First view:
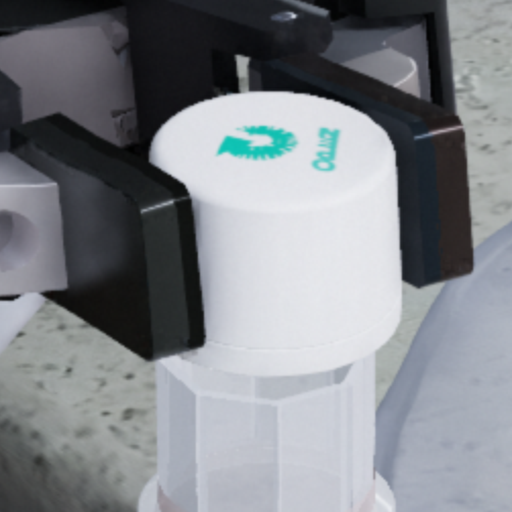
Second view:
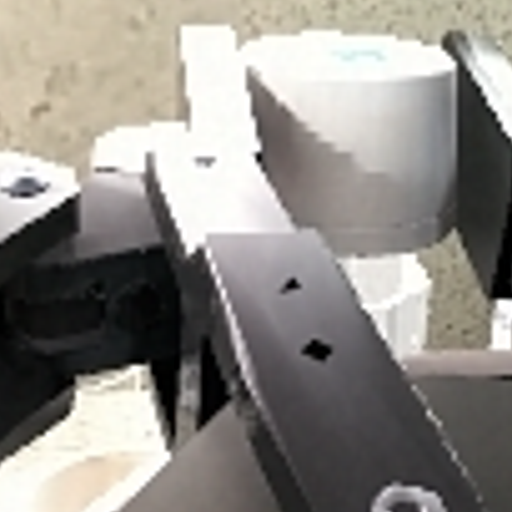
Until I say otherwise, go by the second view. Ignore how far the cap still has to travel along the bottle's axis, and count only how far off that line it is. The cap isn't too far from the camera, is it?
Yes, it is.
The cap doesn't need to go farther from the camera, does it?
No, it doesn't.
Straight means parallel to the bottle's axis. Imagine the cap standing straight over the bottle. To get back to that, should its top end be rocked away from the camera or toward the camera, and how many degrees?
Toward the camera, 2 degrees.
